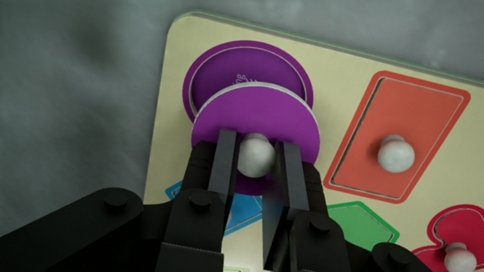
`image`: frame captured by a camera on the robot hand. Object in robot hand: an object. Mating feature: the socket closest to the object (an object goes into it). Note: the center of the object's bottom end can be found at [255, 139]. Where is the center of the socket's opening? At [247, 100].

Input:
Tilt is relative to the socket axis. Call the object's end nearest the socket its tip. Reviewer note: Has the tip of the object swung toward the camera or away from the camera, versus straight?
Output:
The tip has swung 7° away from the camera.
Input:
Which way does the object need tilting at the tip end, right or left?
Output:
Right
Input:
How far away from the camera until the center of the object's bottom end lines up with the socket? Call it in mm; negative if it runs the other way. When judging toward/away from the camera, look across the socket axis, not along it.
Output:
+0.7
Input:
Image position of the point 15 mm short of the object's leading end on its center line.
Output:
[254, 164]
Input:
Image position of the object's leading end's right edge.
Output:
[318, 145]
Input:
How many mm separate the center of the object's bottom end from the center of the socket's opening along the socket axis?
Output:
24.0 mm
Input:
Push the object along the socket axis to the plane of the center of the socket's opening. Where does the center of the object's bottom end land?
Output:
[259, 99]
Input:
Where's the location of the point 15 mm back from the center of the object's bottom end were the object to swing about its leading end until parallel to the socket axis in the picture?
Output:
[252, 169]
